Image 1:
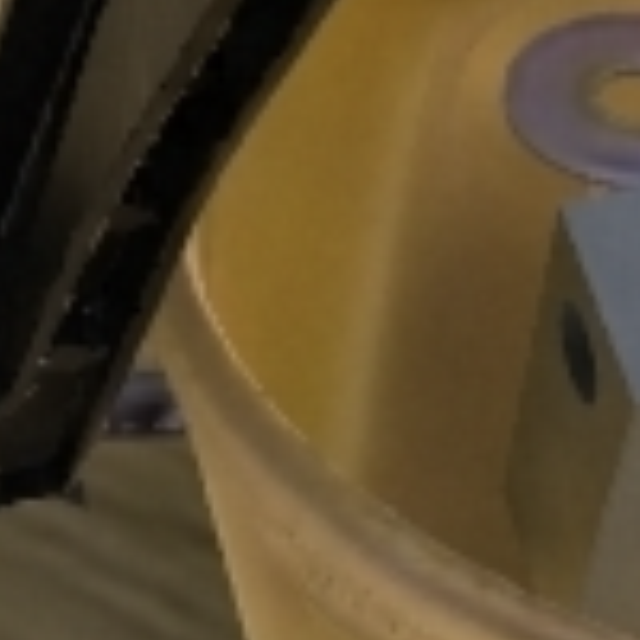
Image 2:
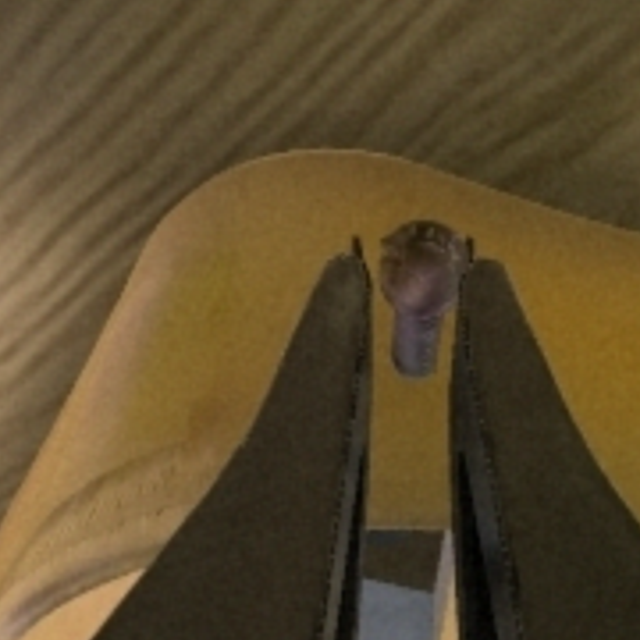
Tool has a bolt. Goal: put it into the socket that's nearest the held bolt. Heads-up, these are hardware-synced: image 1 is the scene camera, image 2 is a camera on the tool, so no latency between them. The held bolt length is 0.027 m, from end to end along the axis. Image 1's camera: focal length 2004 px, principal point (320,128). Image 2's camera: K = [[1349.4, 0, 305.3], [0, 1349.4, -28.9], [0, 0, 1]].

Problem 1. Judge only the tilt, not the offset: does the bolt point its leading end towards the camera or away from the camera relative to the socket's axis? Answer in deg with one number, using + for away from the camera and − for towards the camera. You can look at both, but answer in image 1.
9
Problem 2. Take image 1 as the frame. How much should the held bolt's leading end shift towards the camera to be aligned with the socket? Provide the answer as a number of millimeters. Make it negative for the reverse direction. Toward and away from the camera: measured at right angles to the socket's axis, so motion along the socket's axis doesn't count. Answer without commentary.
4
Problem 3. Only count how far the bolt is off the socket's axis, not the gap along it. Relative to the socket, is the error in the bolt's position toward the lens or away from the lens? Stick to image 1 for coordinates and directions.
Away from the lens
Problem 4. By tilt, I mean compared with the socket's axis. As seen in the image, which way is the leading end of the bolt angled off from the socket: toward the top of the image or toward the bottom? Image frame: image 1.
bottom
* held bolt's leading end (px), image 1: (197,401)
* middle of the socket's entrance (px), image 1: (577,352)
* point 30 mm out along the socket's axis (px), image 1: (205,426)
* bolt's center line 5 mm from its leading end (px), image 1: (134,405)
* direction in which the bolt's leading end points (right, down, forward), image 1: [0.95, -0.01, 0.30]
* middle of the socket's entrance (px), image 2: (381,515)
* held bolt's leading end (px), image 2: (414,363)
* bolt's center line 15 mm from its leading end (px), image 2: (415,304)
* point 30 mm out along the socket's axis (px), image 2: (379,374)
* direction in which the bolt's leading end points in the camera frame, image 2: [0.05, 0.64, 0.77]
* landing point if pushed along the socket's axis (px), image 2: (412,503)
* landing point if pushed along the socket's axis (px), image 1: (560,329)
